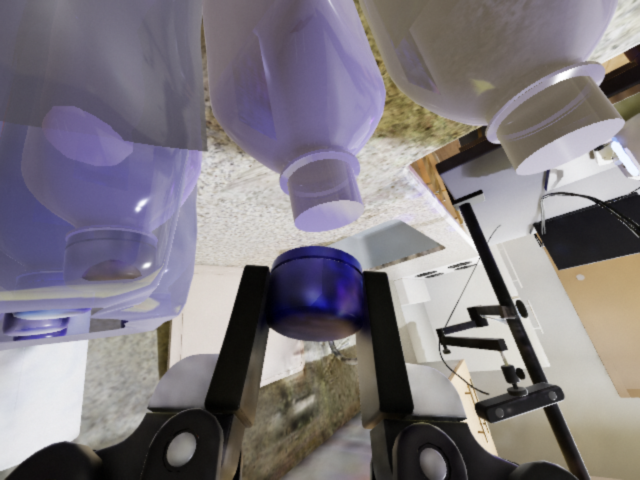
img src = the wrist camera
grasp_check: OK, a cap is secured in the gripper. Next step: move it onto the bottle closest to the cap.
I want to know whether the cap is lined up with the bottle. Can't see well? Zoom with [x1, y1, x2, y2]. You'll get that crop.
[200, 170, 420, 390]
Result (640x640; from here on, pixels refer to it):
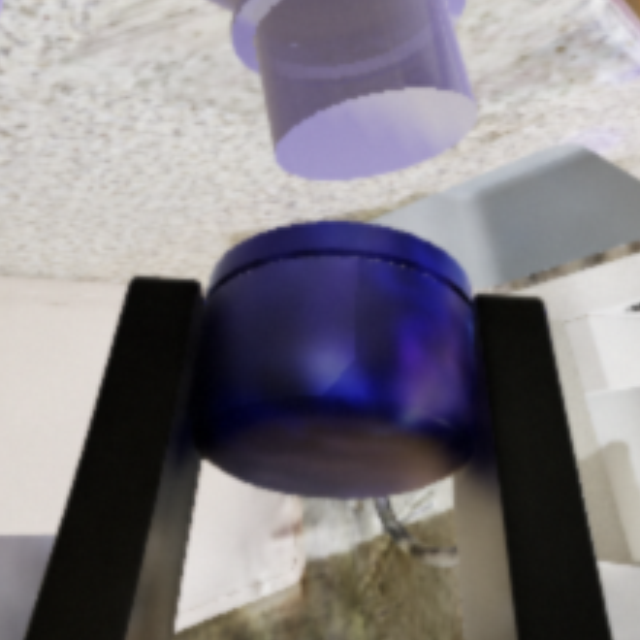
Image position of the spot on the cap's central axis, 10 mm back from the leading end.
(336, 378)
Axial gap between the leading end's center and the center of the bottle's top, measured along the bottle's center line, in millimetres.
19 mm
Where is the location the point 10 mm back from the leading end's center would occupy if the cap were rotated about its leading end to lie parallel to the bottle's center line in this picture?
(356, 384)
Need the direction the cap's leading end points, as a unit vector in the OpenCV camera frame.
[0.03, -0.78, 0.62]
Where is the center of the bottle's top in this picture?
(377, 140)
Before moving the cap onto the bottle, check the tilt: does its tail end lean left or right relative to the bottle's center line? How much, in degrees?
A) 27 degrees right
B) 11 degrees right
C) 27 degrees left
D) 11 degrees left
D
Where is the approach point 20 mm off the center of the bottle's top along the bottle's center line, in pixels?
(412, 294)
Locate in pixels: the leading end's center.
(340, 298)
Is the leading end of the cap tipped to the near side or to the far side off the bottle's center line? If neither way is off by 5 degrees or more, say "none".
Far side
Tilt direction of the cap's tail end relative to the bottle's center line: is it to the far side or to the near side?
Near side
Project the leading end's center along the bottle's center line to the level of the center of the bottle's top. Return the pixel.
(311, 153)
